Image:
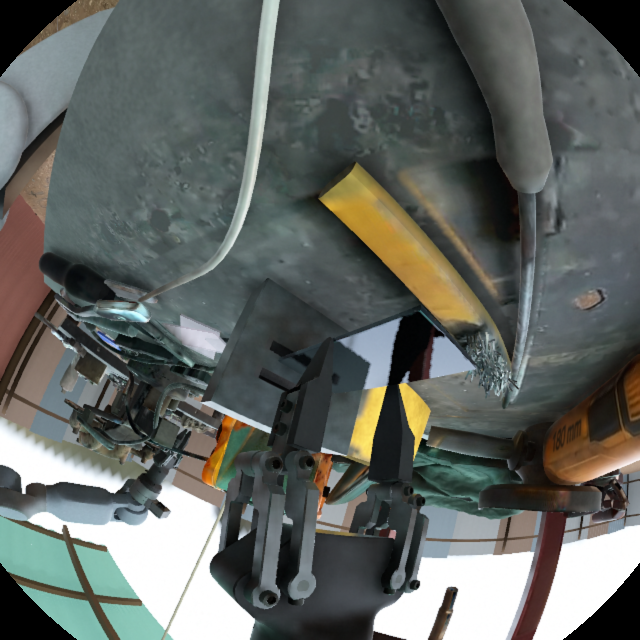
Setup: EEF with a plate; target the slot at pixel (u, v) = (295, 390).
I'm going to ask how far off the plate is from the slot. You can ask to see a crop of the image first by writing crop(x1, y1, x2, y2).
crop(170, 190, 510, 530)
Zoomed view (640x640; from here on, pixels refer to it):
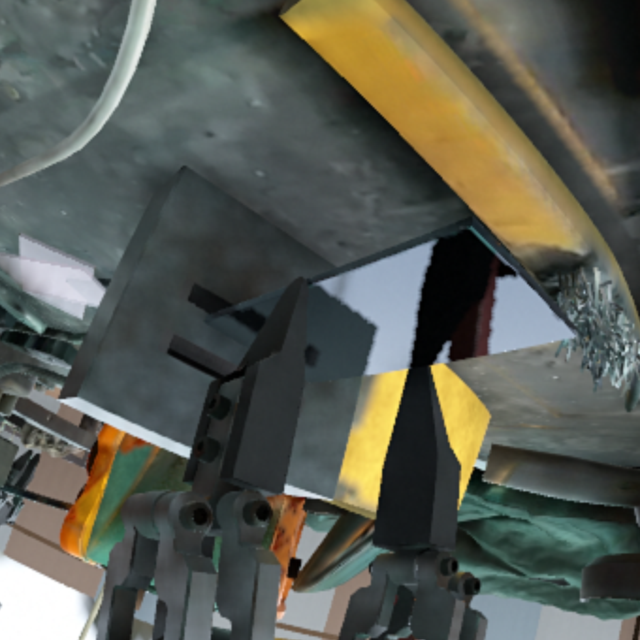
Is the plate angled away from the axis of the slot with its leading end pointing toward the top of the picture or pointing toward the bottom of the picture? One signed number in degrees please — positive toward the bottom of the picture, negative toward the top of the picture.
-0.8
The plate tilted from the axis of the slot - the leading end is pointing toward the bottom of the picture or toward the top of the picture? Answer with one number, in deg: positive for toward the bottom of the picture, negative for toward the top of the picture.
-0.8
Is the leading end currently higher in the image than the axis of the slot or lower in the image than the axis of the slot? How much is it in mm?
7 mm higher
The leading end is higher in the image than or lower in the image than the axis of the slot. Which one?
Higher
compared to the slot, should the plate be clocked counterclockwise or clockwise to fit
counterclockwise
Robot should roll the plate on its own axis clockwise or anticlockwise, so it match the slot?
anticlockwise
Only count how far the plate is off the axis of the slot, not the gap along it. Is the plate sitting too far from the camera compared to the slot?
Yes
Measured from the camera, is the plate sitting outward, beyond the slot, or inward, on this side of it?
Outward
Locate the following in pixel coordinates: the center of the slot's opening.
(237, 377)
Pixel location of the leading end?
(260, 351)
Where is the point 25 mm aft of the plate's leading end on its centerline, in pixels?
(302, 342)
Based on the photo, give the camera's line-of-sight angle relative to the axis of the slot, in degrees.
31.5
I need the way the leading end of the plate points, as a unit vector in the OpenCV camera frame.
[-0.59, 0.28, 0.75]
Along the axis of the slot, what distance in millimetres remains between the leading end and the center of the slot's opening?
0 mm
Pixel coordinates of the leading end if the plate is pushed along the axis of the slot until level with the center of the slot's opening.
(259, 352)
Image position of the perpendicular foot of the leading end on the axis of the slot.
(237, 377)
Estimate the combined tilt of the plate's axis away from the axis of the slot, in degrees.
0.9
